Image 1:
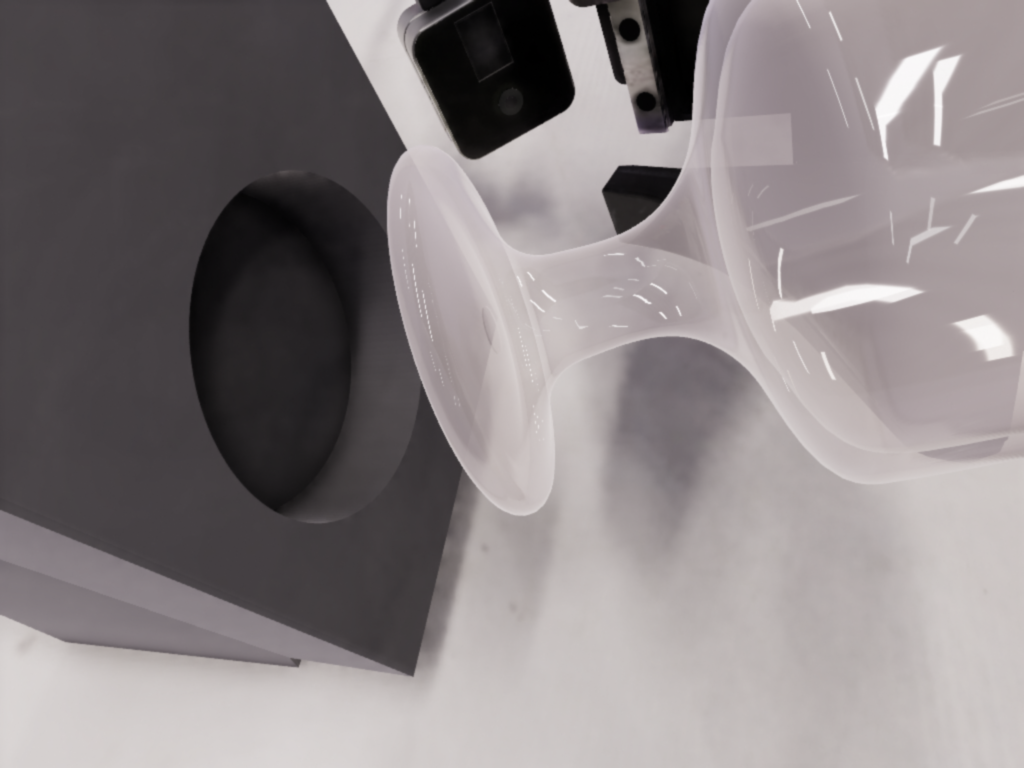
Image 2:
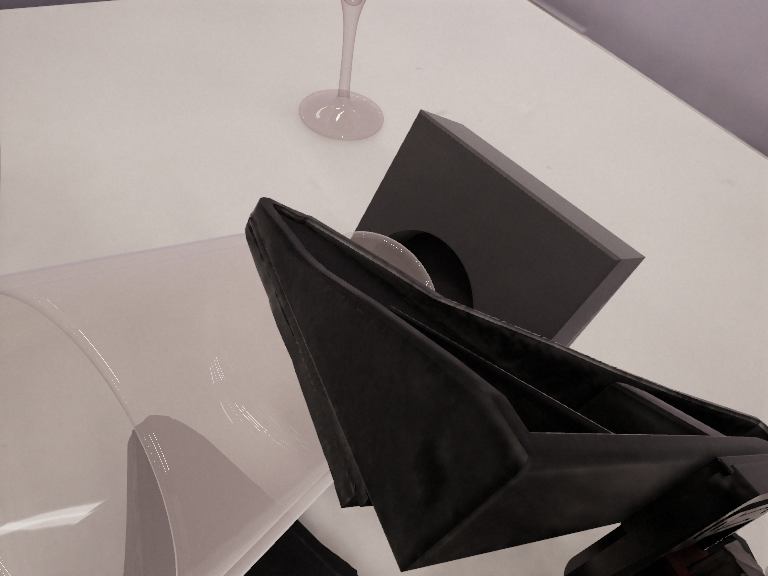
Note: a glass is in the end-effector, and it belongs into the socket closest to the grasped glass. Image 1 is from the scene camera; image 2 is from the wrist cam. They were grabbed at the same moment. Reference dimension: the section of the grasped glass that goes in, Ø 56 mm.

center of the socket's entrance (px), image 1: (335, 348)
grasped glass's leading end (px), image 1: (472, 335)
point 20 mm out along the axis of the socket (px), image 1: (440, 340)
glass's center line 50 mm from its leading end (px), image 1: (815, 232)
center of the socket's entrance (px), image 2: (410, 301)
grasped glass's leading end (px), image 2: (368, 307)
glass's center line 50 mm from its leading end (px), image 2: (281, 353)
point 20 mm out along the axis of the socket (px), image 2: (378, 306)
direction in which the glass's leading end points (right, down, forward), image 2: [0.45, -0.22, 0.87]
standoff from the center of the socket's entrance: 25.7 mm
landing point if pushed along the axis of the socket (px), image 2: (410, 301)
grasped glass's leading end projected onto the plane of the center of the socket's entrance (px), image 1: (334, 346)
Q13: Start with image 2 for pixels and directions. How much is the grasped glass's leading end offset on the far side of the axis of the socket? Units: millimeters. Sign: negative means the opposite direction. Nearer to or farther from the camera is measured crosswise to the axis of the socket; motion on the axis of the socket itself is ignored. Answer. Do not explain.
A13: -0.4
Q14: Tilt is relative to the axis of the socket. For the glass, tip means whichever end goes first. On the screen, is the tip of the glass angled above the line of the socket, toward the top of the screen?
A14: Yes
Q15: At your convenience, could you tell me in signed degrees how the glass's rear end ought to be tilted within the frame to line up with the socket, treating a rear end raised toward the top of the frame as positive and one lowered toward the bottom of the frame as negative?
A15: +10°
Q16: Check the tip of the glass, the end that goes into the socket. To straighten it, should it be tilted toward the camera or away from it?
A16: Toward the camera
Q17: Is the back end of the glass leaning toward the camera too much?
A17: Yes
